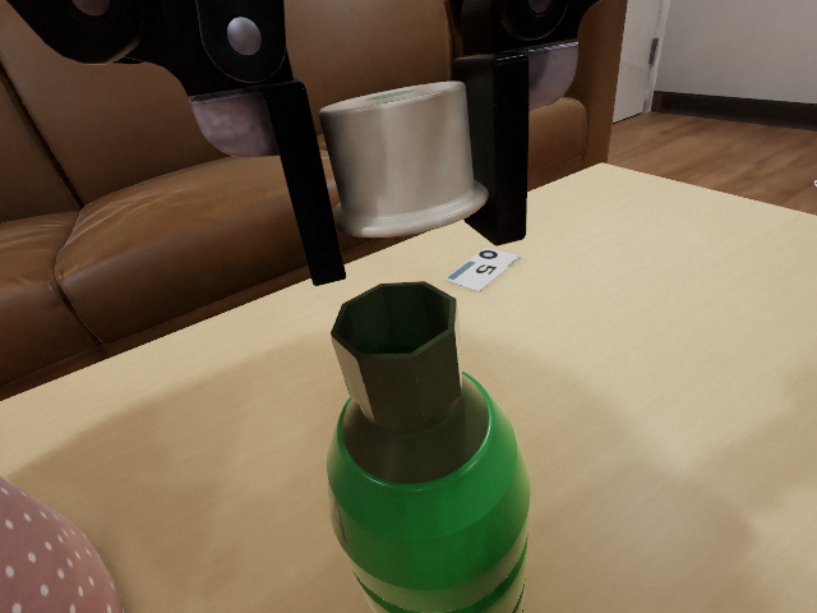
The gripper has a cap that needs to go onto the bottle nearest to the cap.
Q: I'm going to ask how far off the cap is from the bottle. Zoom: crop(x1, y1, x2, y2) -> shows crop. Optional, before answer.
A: crop(170, 40, 630, 500)
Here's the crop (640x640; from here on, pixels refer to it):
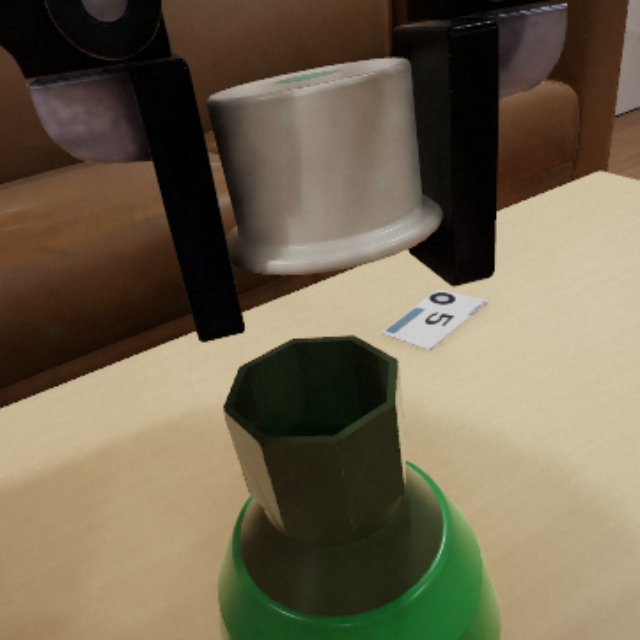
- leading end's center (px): x=332, y=232
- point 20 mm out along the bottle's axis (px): x=289, y=271
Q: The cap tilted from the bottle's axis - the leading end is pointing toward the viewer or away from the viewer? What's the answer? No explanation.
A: toward
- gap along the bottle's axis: 18.0 mm
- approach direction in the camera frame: [0.14, 0.80, 0.58]
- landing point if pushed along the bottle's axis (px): x=346, y=324
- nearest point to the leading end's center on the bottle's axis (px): x=292, y=284
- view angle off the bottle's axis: 53°
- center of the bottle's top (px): x=312, y=383
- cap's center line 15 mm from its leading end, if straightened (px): x=318, y=139
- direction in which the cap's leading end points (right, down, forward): [0.17, 0.85, 0.50]
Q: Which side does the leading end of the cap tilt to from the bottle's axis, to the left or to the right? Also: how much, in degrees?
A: 1° right
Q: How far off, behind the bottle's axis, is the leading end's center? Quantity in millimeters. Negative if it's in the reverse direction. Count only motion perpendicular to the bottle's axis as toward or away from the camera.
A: 15.9
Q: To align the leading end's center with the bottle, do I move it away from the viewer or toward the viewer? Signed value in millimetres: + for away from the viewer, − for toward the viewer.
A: -15.9
